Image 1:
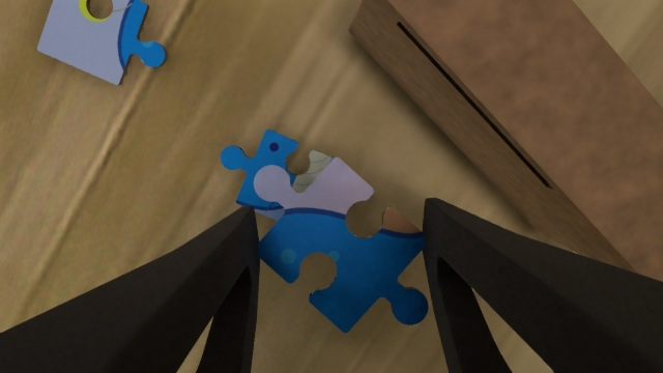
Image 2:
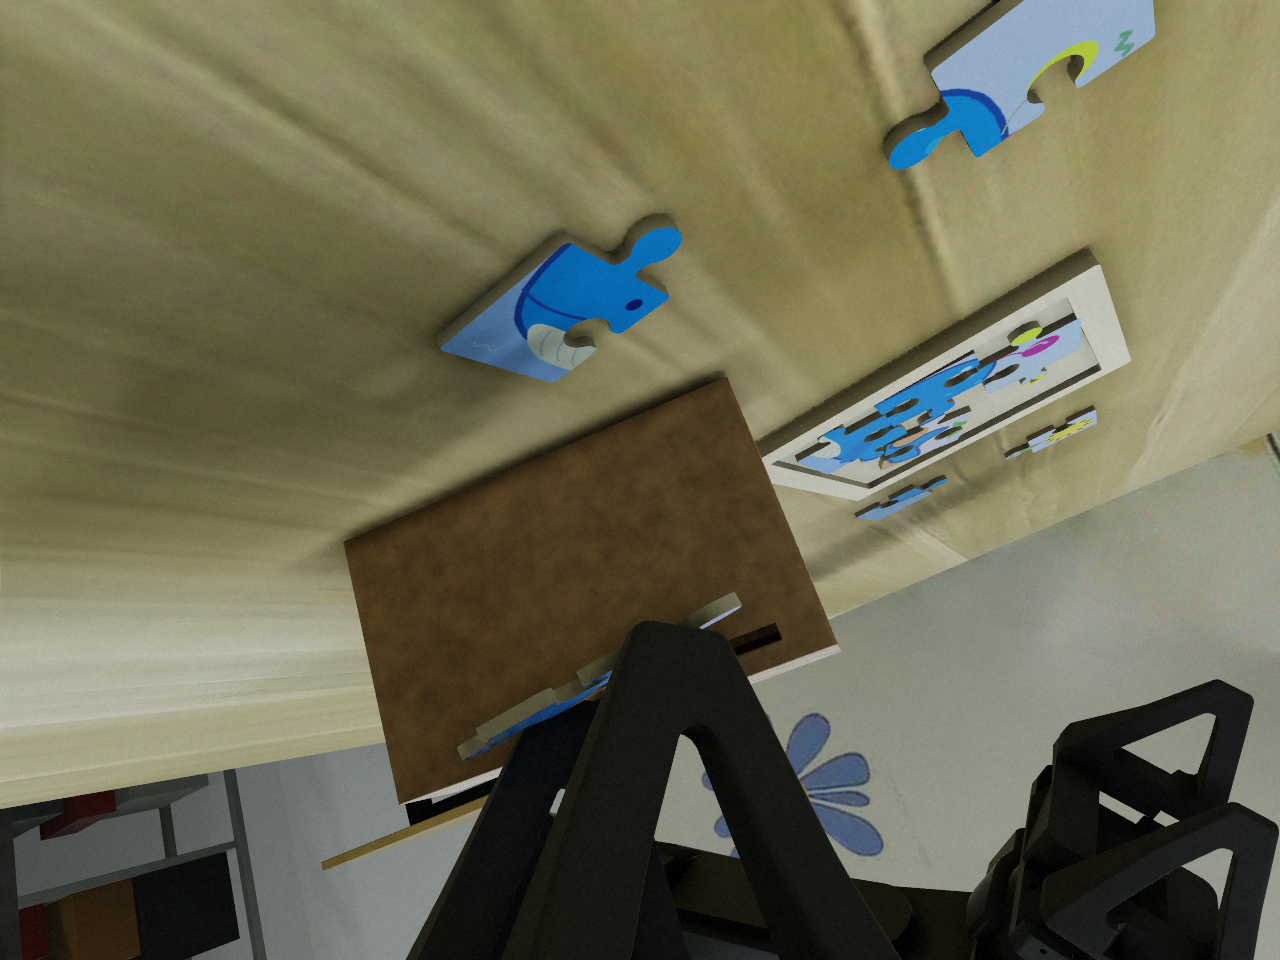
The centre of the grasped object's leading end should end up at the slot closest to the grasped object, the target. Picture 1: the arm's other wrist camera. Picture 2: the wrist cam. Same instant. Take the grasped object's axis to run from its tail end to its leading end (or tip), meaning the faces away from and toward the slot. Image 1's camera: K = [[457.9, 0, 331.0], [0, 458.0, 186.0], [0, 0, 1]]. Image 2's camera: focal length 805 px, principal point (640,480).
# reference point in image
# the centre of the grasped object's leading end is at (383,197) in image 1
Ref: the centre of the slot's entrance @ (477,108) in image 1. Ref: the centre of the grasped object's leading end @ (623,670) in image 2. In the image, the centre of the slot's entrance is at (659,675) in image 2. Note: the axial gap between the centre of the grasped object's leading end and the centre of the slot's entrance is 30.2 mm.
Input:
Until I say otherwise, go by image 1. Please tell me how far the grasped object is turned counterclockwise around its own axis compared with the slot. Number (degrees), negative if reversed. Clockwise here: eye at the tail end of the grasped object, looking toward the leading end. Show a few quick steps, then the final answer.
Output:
Across its leading end, its midline runs from (336,155) to (429,239)
Matched to the slot, that would run from (337,155) to (427,237)
So it's rolled about 8° counterclockwise
Final answer: 8

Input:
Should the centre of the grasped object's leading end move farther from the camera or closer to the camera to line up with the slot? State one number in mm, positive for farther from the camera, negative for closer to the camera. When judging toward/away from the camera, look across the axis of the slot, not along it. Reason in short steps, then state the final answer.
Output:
Image 1: leading end at (383,197), slot at (477,108)
Image 2: leading end at (623,670), slot at (659,675)
Let g be the gap along the axis, d the offset away from image 1's camera, and s the offset downward in image 1
s ≈ -0.5 mm
In image 1 it looks 29.3 mm out along the axis: 0.97 g + 0.23 d = 29.3
In image 2 it looks -0.1 mm across the axis (down is positive): -0.77 d + 0.64 s = -0.1
Solving: g = 30.3 mm, d = -0.3 mm
Final answer: 0.3

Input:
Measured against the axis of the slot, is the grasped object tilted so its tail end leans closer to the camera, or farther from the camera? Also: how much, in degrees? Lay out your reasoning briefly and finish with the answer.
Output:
Leading end at (383,197)
30 mm back along its center line: (299,290)
If it were straight, that would be at (295,282)
The difference has a component of 3.3 px closer to the camera
At about 1.24 px/mm, that's 3.3 / 1.24 = 2.7 mm
Its tail end leans asin(2.7 / 30) = 5° that way, so its leading end points farther from the camera
Final answer: Closer, 5°
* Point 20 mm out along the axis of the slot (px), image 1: (415,169)
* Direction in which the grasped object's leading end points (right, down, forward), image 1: [0.67, -0.75, 0.00]
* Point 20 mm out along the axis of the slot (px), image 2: (635,672)
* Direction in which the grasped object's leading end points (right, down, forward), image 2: [0.27, 0.14, 0.95]
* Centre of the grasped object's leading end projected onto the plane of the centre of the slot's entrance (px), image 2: (662,675)
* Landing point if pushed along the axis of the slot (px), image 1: (475,107)

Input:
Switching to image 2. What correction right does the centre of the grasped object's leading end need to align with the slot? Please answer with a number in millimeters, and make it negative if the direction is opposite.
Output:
-0.6

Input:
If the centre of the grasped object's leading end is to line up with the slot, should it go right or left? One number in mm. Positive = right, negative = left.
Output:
-0.6
